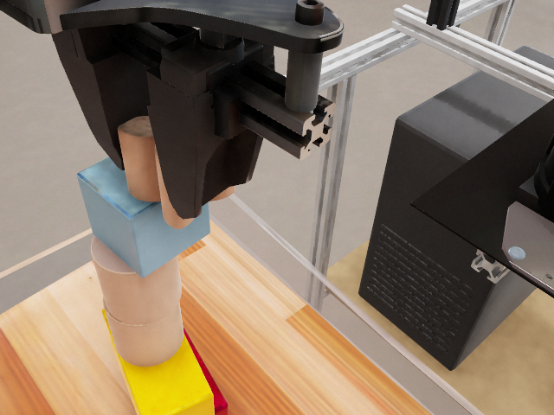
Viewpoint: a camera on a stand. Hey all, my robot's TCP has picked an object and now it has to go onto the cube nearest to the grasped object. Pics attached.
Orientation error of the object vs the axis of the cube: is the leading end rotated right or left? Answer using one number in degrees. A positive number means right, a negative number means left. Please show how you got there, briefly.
Leading end at [182, 189]
10 mm back along its center line: [179, 165]
If it were straight, that would be at [179, 164]
The difference has a component of 0.4 px right
At about 3.4 px/mm, that's 0.4 / 3.4 = 0.1 mm
Its back end leans asin(0.1 / 10) = 1° that way, so its leading end points left
Final answer: -1

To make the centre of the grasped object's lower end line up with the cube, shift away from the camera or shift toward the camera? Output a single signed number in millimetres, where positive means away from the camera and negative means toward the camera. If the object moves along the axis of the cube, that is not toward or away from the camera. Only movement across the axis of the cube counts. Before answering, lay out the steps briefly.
Leading end at [182, 189], cube at [141, 172]
Gap along the axis ≈ 0.6 mm
Pushed straight on, it lands at [182, 191]
Its miss has a component of 23.6 px toward the camera
Scale that way ≈ 2.08 px/mm
Offset = 23.6 / 2.08 = 11.3 mm
Final answer: 11.3

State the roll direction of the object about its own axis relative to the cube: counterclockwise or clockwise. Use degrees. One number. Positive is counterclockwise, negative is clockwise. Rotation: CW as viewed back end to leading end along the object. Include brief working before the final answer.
Across its leading end, its midline runs from [149, 210] to [212, 170]
Matched to the cube, that would run from [148, 210] to [213, 171]
So it's rolled about 2° counterclockwise
Final answer: 2

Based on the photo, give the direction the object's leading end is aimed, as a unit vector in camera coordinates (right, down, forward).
[-0.05, 0.71, 0.70]

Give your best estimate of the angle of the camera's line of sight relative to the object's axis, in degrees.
47

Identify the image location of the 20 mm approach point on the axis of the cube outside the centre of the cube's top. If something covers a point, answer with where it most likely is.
[132, 121]

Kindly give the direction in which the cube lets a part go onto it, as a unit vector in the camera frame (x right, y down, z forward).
[-0.03, 0.72, 0.70]
